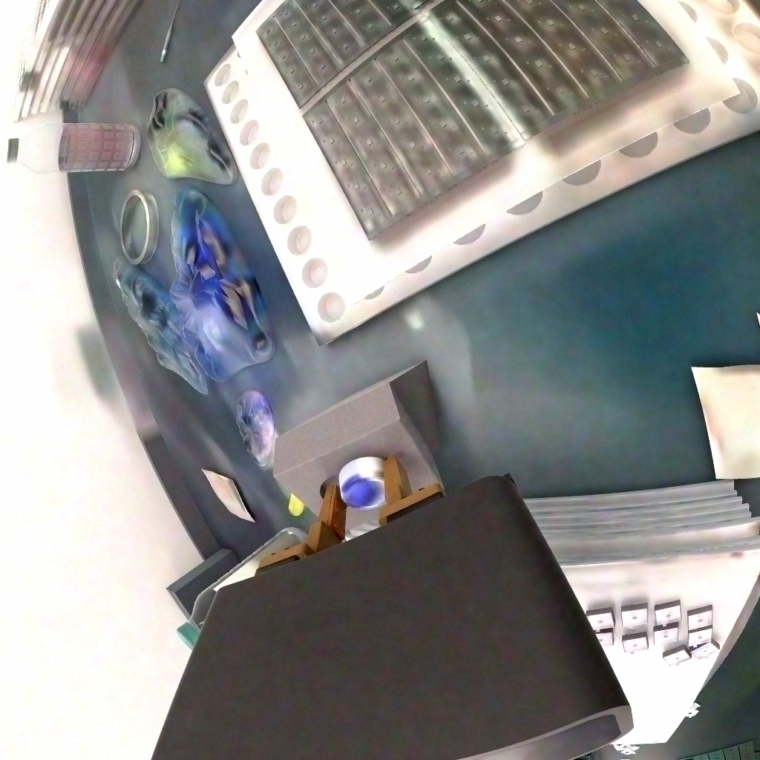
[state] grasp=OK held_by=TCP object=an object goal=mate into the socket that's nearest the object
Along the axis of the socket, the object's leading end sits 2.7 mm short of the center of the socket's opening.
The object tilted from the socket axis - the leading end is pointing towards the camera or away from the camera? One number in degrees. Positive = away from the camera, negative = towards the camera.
0
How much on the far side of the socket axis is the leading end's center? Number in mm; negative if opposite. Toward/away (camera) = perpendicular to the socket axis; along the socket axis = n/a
-14
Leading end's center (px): (366, 475)
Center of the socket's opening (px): (347, 490)
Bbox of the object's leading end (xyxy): [339, 456, 392, 492]
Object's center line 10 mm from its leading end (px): (368, 489)
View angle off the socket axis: 51°
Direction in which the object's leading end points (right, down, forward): [-0.17, -0.56, 0.81]
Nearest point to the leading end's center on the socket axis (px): (347, 493)
